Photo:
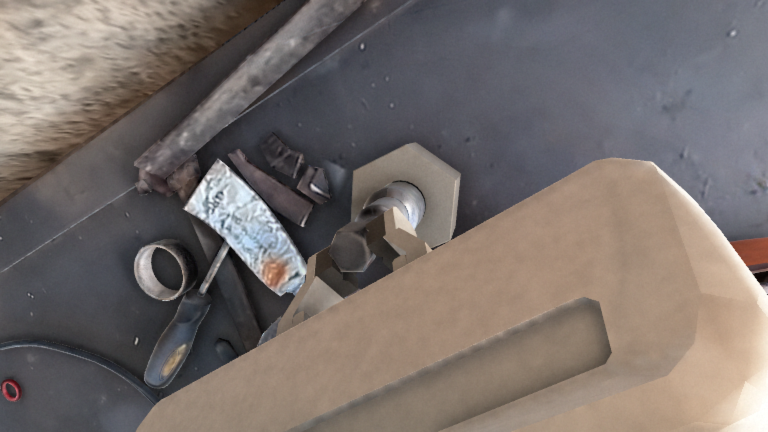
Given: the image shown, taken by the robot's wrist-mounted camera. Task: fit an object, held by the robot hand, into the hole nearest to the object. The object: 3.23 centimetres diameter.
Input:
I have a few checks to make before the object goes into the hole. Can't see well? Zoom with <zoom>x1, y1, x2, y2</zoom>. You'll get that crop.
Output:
<zoom>310, 140, 450, 280</zoom>
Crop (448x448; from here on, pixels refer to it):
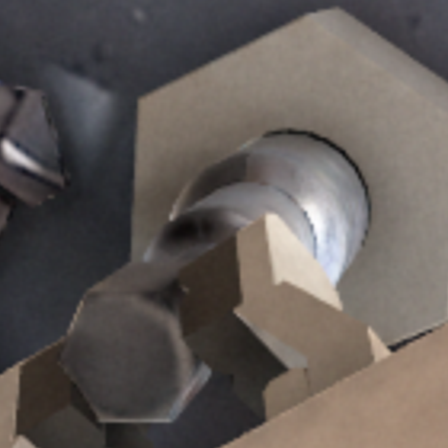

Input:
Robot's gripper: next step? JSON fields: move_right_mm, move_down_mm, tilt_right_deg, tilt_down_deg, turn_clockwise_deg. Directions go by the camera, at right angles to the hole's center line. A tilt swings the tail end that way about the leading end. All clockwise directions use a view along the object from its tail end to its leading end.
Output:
{"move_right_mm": -0.3, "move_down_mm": -0.1, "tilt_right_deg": -1, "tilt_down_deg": 1, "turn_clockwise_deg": 0}

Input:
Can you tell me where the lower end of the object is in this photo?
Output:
(289, 212)

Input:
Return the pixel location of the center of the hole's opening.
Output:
(291, 208)

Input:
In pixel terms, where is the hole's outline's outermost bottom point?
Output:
(290, 287)

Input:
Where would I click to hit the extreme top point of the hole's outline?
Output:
(291, 128)

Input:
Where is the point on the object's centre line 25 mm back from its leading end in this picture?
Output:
(264, 234)

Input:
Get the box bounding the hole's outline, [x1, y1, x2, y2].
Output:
[213, 128, 371, 287]

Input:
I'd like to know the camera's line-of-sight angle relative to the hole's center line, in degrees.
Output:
15

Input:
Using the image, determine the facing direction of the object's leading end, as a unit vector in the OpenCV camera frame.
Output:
[0.22, -0.19, 0.96]

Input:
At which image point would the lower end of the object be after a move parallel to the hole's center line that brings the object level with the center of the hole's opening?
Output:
(292, 209)
